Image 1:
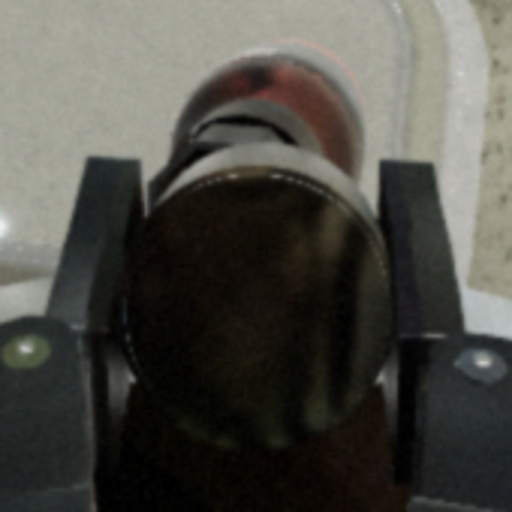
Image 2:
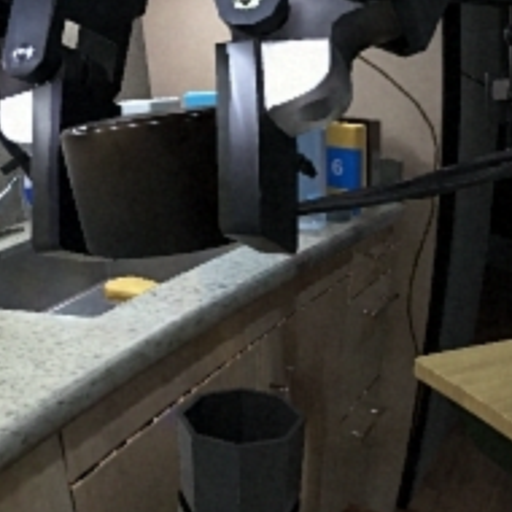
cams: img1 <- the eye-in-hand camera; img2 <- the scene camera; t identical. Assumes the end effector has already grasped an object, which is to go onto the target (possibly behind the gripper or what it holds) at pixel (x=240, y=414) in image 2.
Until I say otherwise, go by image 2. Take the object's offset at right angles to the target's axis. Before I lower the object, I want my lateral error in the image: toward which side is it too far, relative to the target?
The left.
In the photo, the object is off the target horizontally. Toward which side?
The left side
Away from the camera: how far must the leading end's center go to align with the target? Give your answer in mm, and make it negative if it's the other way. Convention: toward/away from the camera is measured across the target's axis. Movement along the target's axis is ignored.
-2.1
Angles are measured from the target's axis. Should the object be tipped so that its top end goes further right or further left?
right
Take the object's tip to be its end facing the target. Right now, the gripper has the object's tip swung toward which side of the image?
Right
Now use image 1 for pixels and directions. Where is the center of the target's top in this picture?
[221, 219]
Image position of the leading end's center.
[263, 265]
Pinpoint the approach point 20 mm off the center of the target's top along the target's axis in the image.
[203, 247]
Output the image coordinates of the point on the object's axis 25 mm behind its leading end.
[256, 311]
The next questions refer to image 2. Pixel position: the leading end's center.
[174, 235]
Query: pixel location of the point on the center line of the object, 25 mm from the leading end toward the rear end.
[149, 117]
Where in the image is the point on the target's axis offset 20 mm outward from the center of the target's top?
[239, 332]
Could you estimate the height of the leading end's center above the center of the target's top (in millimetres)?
40.9 mm
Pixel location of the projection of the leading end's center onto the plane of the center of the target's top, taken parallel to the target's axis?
[187, 410]
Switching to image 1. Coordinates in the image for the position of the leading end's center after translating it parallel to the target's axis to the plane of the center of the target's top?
[289, 204]
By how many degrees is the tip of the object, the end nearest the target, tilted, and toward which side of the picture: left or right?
5° to the left
